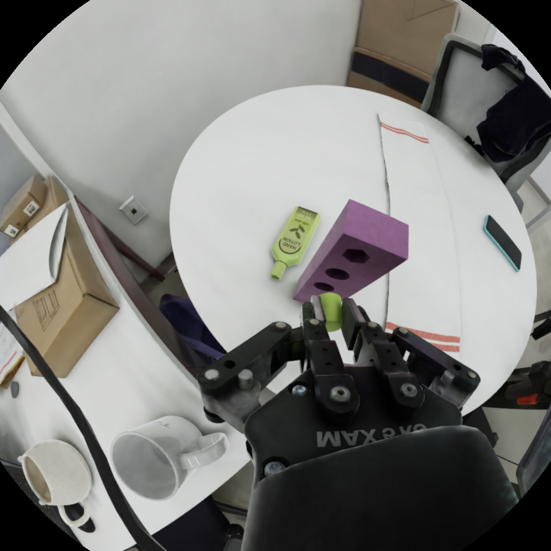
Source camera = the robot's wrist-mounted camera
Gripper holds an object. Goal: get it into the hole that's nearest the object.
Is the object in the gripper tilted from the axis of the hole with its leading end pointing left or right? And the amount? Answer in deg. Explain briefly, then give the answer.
Leading end at (328, 299)
20 mm back along its center line: (329, 322)
If it were straight, that would be at (322, 323)
The difference has a component of 6.9 px right
At about 1.33 px/mm, that's 6.9 / 1.33 = 5.2 mm
Its back end leans asin(5.2 / 20) = 15° that way, so its leading end points left
Final answer: left, 15°
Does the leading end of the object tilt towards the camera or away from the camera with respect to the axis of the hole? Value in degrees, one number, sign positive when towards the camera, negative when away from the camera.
-15
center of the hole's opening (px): (337, 274)
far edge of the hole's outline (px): (336, 279)
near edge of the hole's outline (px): (338, 268)
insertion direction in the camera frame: [0.30, -0.89, 0.34]
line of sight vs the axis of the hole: 65°
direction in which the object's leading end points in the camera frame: [0.07, -0.78, 0.62]
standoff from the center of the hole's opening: 24.0 mm
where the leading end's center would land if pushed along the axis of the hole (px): (334, 271)
